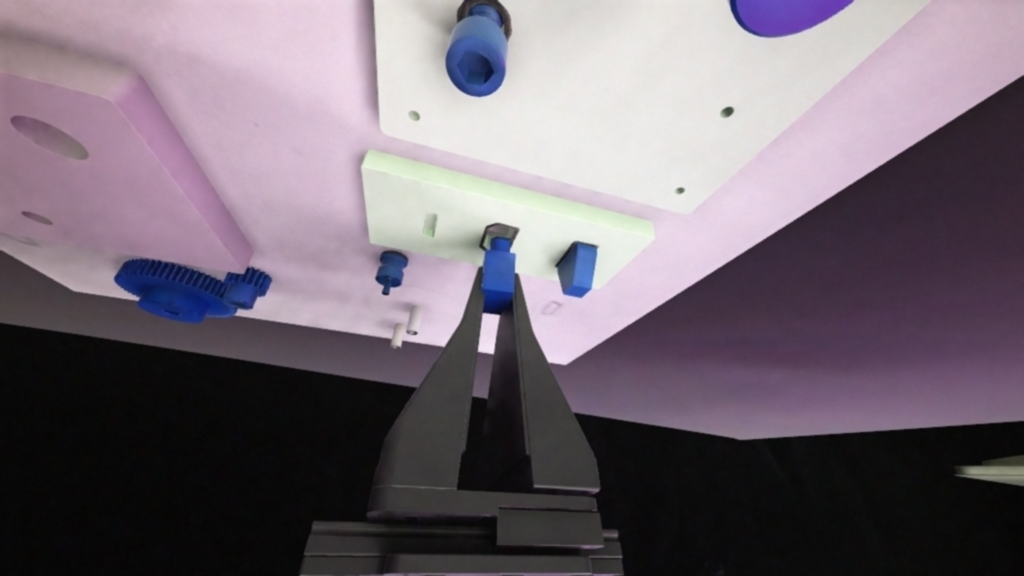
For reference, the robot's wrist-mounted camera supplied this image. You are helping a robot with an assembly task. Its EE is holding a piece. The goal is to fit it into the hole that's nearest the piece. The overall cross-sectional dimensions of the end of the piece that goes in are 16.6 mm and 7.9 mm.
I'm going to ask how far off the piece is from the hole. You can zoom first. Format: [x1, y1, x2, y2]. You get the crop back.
[400, 190, 550, 340]
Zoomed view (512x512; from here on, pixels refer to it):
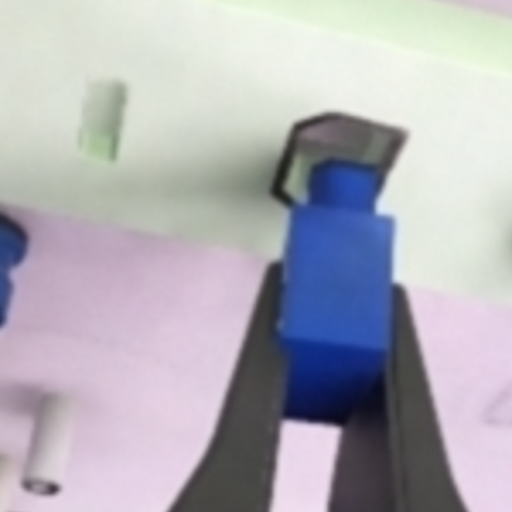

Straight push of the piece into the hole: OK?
No. Roll the piece 6 degrees clockwise, as seen from its tail end. Then push it straight in.

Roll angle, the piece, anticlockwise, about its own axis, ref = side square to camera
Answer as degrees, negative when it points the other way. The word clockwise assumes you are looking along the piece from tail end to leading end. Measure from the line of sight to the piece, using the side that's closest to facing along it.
-6

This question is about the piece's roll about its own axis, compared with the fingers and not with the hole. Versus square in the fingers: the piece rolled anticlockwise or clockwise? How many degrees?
anticlockwise, 6 degrees

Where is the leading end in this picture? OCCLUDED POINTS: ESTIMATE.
[335, 199]

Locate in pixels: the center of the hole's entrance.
[333, 170]

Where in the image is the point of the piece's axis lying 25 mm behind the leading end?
[321, 375]

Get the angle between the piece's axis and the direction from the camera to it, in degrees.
55 degrees

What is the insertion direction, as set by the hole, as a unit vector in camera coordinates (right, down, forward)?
[0.07, -0.88, 0.47]

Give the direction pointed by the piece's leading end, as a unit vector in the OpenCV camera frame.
[0.04, -0.87, 0.49]

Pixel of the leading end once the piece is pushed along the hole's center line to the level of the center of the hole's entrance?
[338, 172]

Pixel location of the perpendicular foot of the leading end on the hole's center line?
[331, 197]

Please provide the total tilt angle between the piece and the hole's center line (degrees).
2 degrees

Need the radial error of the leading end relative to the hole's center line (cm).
0.06 cm
